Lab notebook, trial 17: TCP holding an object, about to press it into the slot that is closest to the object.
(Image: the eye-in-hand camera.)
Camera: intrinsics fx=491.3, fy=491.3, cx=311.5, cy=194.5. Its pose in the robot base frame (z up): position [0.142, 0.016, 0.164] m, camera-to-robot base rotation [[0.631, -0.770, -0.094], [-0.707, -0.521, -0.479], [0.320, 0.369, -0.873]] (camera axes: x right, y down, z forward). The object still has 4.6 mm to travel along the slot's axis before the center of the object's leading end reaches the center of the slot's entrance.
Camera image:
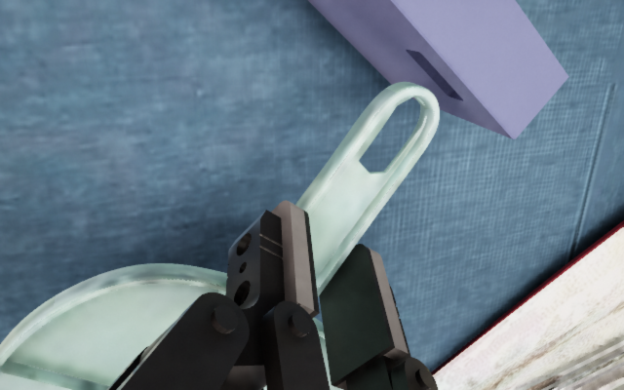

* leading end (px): [425, 88]
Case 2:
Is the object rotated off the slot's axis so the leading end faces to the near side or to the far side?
near side
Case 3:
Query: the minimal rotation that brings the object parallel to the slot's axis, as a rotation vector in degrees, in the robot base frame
[0, 1, -5]
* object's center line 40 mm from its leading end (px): [344, 200]
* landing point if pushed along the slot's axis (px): [435, 76]
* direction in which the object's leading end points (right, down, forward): [0.57, -0.81, -0.15]
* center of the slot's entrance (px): [435, 75]
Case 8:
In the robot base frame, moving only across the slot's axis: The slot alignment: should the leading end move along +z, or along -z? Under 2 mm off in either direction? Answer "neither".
neither
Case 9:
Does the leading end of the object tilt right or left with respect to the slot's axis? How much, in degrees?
left, 4°
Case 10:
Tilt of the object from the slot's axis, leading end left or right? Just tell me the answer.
left
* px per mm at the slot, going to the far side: 0.9
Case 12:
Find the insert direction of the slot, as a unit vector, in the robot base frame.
[1.00, 0.00, 0.00]
